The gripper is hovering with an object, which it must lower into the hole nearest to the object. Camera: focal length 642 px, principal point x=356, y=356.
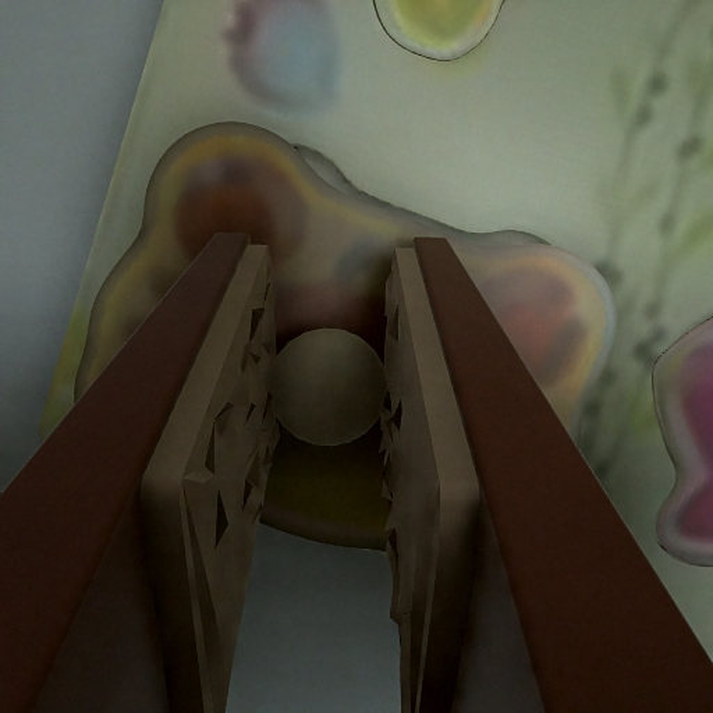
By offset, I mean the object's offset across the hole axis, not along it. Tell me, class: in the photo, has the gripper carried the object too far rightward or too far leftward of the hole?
It has carried it too far leftward.

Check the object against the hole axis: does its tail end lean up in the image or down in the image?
Up

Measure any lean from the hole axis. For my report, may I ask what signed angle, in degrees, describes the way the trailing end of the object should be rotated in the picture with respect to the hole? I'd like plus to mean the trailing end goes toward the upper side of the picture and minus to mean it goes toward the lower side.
-2°

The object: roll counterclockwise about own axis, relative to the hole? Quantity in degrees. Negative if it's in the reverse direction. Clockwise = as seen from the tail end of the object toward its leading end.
0

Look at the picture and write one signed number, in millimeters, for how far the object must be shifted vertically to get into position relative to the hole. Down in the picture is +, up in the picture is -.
-2 mm

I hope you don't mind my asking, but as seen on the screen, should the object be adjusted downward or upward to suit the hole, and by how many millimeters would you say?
Upward, 2 mm

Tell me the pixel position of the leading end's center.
x=347, y=364

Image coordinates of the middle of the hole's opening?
x=372, y=328

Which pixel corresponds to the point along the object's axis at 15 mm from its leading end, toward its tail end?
x=348, y=384

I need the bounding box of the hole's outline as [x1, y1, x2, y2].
[169, 146, 571, 497]

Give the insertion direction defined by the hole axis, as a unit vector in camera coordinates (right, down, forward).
[-0.02, -0.16, 0.99]

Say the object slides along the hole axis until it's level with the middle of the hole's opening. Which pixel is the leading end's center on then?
x=346, y=340

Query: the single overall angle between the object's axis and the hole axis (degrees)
2°
